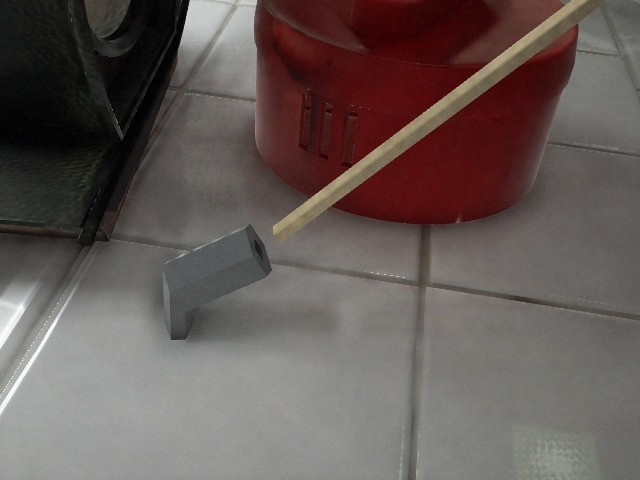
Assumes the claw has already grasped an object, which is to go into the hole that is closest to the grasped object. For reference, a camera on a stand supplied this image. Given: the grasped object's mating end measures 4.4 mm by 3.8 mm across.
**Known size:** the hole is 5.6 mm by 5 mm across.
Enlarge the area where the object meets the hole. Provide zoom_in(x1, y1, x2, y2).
zoom_in(200, 130, 370, 300)
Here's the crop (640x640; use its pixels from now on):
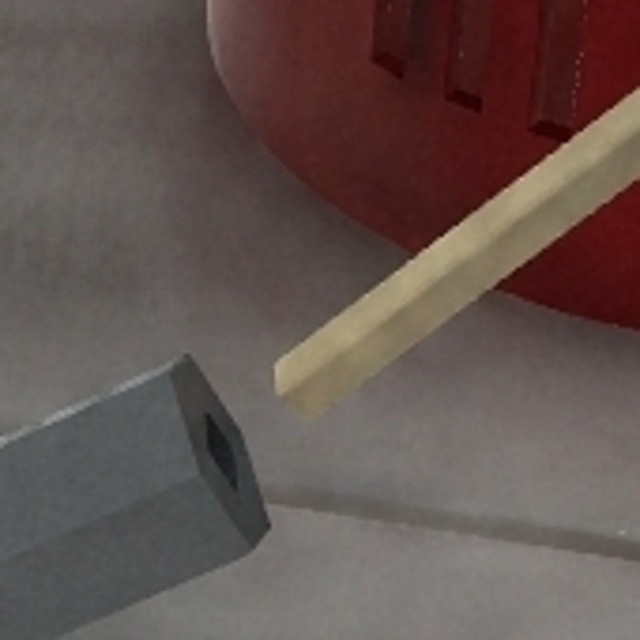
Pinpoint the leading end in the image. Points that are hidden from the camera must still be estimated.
(292, 392)
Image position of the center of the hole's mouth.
(221, 451)
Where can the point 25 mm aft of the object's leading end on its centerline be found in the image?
(553, 197)
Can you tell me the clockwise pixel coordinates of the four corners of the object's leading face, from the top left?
(273, 360), (307, 389), (311, 425), (276, 395)
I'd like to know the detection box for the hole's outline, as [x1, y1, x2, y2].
[204, 406, 238, 497]
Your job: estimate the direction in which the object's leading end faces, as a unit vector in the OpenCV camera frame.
[-0.76, 0.56, 0.32]
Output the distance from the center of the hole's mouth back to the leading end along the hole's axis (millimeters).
7 mm
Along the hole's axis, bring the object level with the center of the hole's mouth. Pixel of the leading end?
(209, 429)
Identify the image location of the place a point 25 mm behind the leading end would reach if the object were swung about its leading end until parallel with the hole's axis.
(599, 257)
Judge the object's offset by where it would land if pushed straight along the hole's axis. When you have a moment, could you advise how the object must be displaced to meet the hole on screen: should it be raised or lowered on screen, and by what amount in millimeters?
Lowered, 2 mm
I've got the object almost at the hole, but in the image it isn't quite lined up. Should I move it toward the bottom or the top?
bottom
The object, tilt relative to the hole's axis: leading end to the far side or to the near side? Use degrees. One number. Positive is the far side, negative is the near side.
9
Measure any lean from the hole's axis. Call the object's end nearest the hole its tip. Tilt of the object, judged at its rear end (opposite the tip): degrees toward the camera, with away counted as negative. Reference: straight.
9°
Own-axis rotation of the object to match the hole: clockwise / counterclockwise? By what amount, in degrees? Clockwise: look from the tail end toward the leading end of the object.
Unclear from this view: probably between 8° clockwise and 22° counterclockwise. I'd look again from closer, or from another side.
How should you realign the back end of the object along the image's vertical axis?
Tilt it down
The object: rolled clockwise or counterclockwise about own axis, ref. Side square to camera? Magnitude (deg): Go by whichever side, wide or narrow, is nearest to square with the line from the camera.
Hard to tell from this view: probably between 12° counterclockwise and 42° counterclockwise. I'd look again from closer, or from another side.
